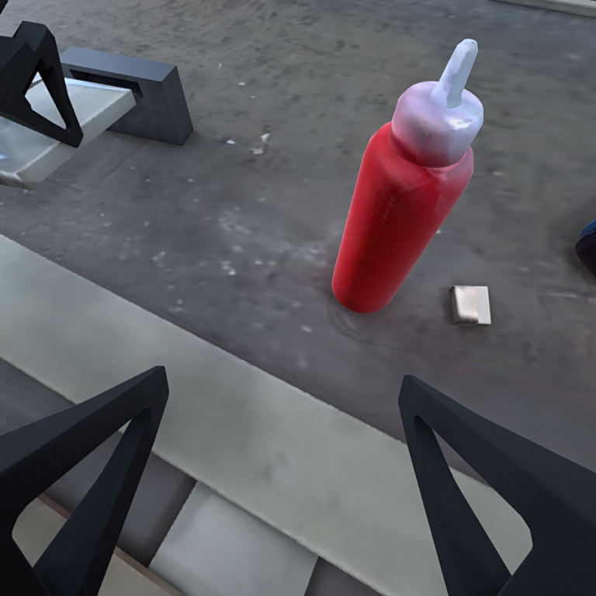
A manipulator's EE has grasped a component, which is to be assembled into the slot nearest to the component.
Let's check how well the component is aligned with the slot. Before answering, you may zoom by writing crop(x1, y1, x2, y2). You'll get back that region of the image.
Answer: crop(0, 20, 220, 240)
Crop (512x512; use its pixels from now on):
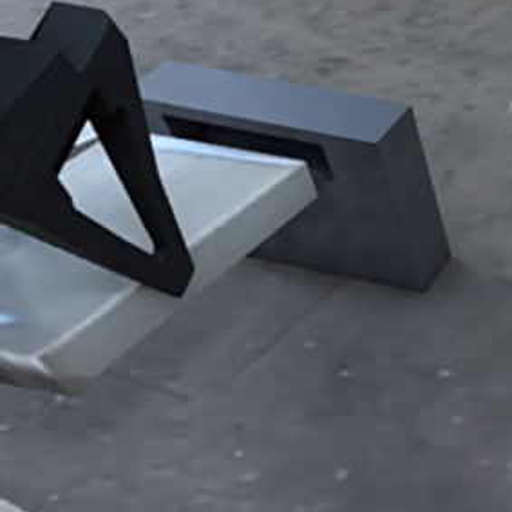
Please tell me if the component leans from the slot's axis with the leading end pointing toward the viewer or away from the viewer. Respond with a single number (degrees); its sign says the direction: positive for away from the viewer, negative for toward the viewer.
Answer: 3
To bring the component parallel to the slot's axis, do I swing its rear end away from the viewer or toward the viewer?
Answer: away
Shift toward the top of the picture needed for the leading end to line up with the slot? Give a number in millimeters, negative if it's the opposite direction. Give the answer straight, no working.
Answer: 0
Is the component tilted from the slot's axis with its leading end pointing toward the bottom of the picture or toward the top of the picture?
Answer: down
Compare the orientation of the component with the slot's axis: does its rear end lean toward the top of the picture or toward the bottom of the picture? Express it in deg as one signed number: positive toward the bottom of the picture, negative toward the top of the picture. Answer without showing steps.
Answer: -4
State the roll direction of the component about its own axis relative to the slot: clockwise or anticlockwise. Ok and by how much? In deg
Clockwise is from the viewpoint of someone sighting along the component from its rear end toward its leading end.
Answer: 0°
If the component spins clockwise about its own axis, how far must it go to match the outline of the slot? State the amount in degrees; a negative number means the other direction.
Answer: 0
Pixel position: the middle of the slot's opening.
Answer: [248, 148]
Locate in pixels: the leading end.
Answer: [233, 164]
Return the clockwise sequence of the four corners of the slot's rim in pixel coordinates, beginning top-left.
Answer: [159, 113], [321, 144], [335, 181], [180, 151]
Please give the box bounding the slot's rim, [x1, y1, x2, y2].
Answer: [159, 113, 335, 181]
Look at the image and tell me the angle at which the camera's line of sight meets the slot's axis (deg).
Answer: 48
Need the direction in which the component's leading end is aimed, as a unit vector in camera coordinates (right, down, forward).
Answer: [0.24, -0.80, 0.55]
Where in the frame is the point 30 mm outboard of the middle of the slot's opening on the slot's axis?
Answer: [211, 182]
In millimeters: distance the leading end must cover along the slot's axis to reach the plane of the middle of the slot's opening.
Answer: 13 mm
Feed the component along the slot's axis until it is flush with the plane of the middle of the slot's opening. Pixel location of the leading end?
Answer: [249, 149]
